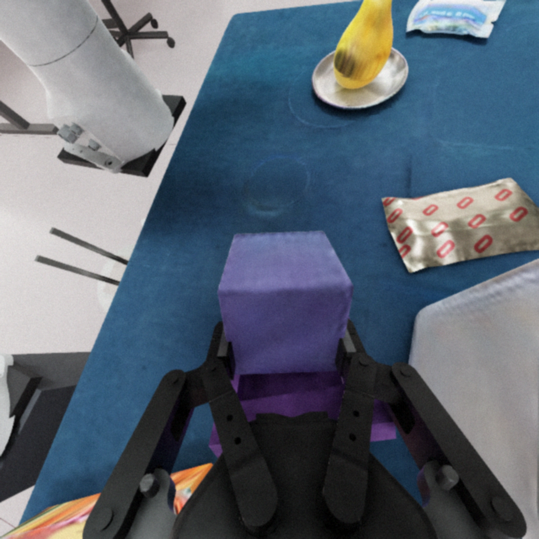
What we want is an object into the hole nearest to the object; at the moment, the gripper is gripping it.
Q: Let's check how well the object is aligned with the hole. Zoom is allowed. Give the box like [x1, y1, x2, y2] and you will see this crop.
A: [140, 190, 380, 430]
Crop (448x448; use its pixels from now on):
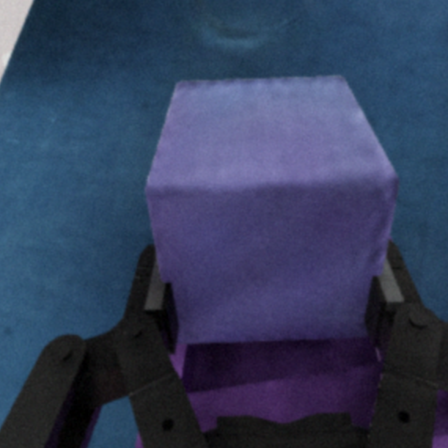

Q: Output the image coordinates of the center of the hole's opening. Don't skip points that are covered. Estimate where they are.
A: [272, 297]

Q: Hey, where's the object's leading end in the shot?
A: [264, 265]

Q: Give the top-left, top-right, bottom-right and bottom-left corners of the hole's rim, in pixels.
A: [201, 254], [341, 224], [381, 363], [178, 395]

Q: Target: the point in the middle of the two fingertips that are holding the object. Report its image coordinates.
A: [266, 245]

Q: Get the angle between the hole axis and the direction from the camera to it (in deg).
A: 44.8

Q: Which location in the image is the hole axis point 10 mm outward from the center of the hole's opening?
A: [266, 280]

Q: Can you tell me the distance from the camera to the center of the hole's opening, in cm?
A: 19.4 cm

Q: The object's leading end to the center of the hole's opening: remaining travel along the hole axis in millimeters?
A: 13.5 mm

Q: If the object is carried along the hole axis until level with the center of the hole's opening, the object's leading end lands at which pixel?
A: [272, 287]

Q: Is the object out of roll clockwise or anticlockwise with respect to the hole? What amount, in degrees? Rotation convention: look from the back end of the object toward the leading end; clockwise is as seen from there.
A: 1.3 deg anticlockwise

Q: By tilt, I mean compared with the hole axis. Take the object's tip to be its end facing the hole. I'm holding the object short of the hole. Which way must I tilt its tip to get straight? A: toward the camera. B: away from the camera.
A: A

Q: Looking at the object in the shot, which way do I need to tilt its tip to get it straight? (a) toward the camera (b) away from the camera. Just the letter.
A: a

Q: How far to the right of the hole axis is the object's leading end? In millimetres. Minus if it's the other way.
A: 1.4

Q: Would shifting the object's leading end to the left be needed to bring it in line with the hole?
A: Yes

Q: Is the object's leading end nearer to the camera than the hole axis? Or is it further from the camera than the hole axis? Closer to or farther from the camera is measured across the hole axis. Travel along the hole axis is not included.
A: Further

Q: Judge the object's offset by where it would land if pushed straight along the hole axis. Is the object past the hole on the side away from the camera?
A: Yes

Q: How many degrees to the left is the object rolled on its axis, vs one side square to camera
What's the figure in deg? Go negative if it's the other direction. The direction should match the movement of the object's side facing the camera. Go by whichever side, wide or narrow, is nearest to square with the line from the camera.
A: -2.8

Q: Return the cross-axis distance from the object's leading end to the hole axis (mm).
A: 5.2
